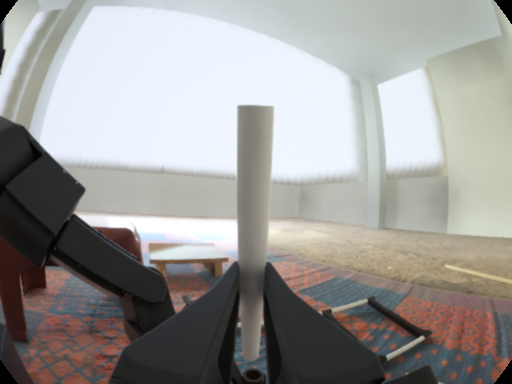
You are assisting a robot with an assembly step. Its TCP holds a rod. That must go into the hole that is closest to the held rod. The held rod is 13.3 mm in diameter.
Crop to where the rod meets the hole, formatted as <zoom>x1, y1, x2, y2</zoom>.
<zoom>190, 274, 300, 384</zoom>
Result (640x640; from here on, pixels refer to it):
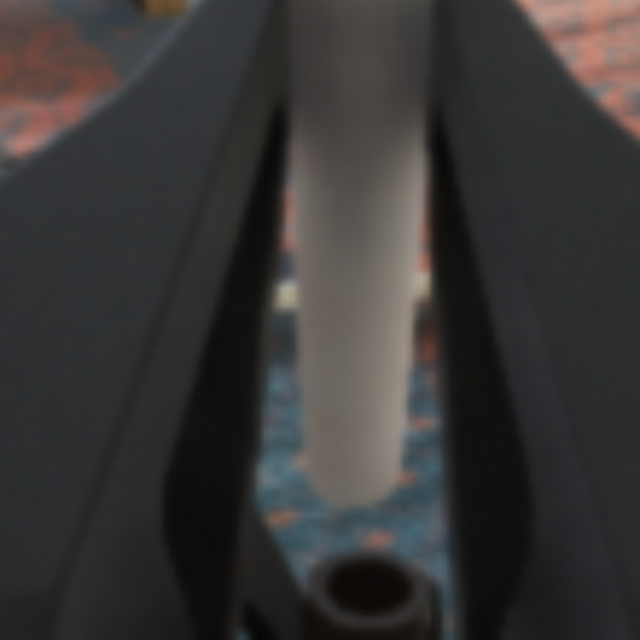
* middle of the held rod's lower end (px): (352, 467)
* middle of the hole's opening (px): (368, 587)
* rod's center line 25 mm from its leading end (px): (354, 393)
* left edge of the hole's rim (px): (324, 585)
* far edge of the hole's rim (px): (370, 559)
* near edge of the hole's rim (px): (367, 616)
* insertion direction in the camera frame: [-0.05, 1.00, -0.04]
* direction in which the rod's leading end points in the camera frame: [-0.02, 0.93, 0.37]
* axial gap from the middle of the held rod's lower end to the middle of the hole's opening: 30.9 mm
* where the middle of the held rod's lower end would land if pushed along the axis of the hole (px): (345, 601)
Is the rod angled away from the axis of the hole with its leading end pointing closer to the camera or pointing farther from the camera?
farther
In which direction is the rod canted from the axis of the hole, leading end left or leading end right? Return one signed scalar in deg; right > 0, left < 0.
0
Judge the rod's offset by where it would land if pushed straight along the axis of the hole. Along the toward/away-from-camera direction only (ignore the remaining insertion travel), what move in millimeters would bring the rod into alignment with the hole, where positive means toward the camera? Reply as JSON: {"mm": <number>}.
{"mm": -3.5}
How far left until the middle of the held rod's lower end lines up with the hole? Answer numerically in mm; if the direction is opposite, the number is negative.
-3.4
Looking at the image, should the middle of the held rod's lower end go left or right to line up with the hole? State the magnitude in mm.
3.4 mm right
